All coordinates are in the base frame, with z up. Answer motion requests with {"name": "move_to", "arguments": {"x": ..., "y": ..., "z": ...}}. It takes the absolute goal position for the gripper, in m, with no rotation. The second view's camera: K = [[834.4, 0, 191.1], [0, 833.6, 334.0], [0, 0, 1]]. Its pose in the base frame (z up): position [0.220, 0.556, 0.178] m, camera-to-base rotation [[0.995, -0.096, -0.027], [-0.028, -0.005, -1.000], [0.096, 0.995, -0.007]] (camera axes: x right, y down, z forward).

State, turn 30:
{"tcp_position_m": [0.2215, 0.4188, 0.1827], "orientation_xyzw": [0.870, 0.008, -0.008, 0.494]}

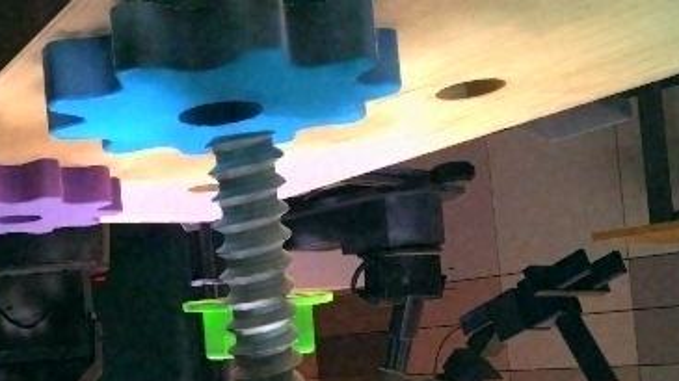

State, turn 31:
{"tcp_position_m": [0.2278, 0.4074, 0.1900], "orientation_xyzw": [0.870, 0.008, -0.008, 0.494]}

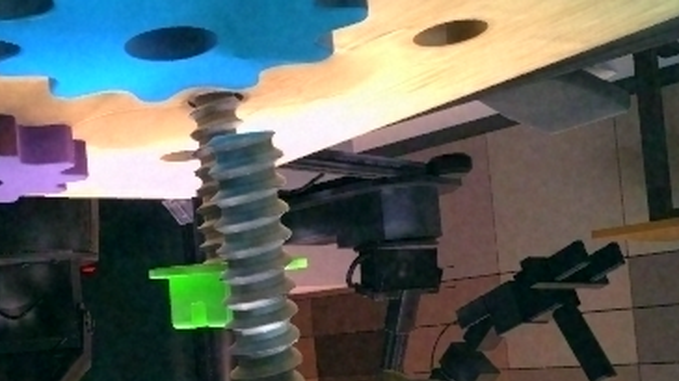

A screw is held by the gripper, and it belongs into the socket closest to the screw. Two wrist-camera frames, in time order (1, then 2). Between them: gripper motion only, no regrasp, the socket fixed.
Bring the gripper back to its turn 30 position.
{"name": "move_to", "arguments": {"x": 0.2215, "y": 0.4188, "z": 0.1827}}
